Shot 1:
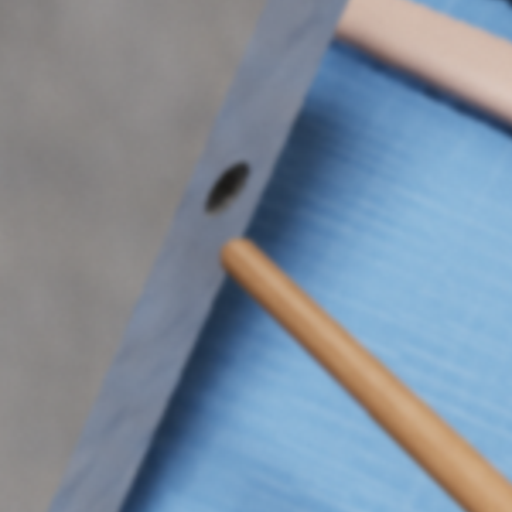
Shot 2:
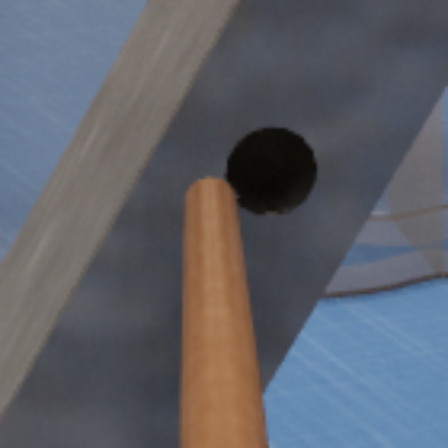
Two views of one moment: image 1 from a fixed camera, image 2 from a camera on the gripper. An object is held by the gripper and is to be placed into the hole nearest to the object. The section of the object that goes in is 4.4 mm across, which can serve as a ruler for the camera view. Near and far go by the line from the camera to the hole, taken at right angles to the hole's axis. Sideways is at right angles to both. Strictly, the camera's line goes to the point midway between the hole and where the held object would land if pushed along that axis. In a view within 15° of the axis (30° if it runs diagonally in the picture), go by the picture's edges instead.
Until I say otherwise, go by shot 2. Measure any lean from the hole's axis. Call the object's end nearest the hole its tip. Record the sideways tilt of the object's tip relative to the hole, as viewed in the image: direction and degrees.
Right, 9°
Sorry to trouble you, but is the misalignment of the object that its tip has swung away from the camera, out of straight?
No
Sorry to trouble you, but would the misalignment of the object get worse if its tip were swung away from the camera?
No
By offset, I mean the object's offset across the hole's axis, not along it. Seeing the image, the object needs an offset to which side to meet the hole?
The right
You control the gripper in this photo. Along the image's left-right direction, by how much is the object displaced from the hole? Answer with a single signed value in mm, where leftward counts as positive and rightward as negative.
+5 mm
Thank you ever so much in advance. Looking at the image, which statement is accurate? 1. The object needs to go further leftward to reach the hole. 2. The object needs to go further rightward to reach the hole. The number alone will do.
2
